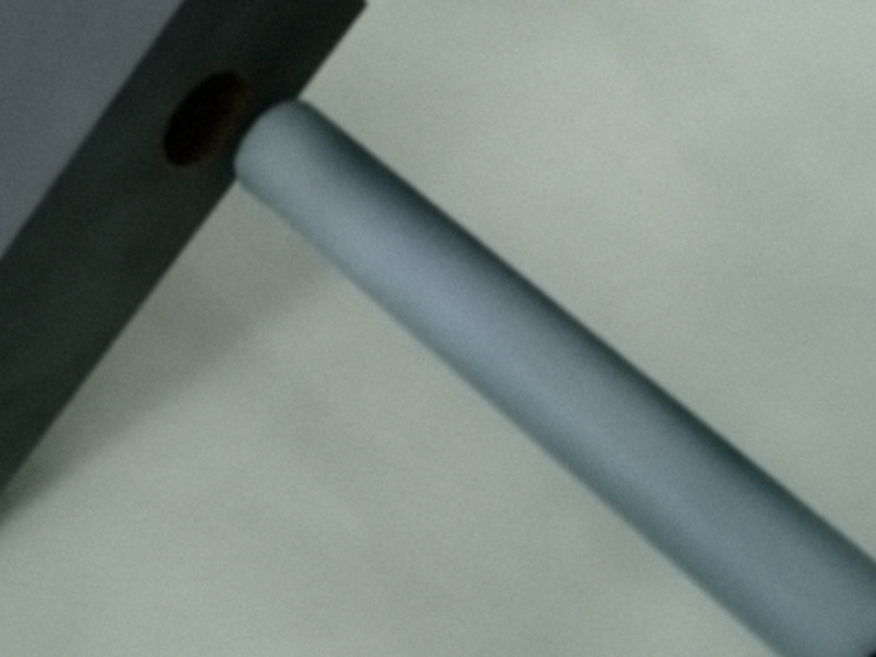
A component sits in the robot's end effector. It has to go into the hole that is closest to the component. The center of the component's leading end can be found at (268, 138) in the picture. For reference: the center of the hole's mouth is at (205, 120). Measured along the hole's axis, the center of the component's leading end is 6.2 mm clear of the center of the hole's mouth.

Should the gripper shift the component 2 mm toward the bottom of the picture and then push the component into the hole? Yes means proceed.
Yes. It's already straight, so go ahead.
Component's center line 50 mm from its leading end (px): (714, 514)
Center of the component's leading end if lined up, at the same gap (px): (250, 157)
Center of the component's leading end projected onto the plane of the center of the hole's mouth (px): (222, 101)
